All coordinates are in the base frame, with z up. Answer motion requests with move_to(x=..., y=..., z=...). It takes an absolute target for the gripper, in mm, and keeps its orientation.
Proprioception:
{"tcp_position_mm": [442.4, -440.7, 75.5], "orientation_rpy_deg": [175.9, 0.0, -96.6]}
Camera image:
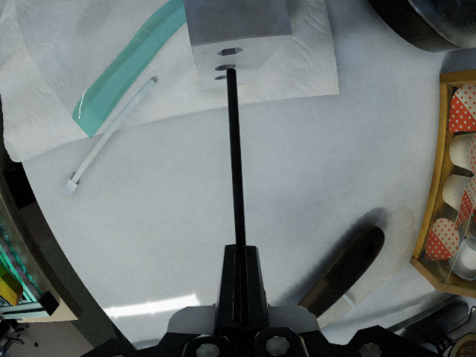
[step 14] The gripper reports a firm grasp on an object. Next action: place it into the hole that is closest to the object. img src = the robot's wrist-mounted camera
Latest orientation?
[175.9, 0.0, -96.6]

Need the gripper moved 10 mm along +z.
move_to(x=442.4, y=-440.7, z=85.5)
